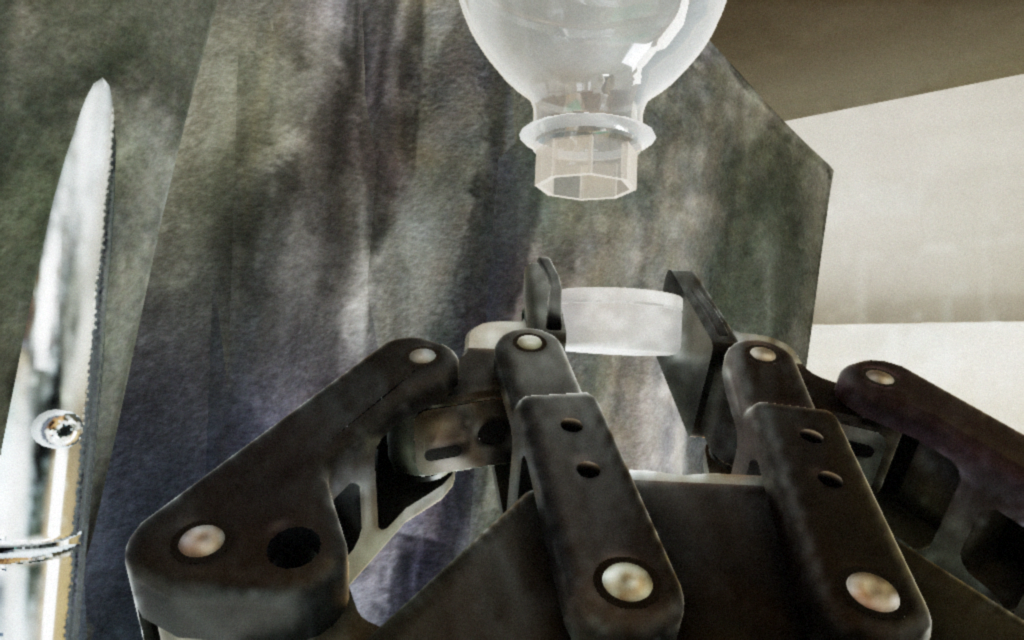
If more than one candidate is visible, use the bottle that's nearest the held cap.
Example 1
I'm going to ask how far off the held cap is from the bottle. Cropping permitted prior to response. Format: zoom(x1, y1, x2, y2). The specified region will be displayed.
zoom(470, 170, 730, 430)
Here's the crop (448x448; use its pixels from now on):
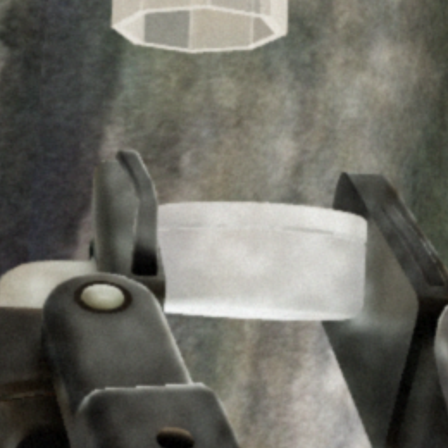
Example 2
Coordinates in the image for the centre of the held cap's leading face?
(251, 217)
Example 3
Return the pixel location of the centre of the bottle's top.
(199, 30)
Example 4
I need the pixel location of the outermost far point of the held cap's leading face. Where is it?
(248, 230)
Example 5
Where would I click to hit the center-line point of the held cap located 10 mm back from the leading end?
(247, 296)
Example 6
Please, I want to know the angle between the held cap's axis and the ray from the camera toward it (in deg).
83°
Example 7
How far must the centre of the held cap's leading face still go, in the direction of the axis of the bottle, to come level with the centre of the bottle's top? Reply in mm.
25.7 mm
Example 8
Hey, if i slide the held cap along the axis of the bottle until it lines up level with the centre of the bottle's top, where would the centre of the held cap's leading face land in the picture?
(257, 19)
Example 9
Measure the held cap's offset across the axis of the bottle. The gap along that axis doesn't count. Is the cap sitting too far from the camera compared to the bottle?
No
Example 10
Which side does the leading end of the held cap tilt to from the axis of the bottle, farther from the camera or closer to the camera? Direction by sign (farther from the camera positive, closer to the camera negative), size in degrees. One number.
0
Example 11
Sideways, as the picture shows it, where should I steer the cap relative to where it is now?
Further left
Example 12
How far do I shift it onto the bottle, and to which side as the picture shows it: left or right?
7.5 mm to the left
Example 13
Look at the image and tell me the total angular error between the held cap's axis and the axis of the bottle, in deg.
1°
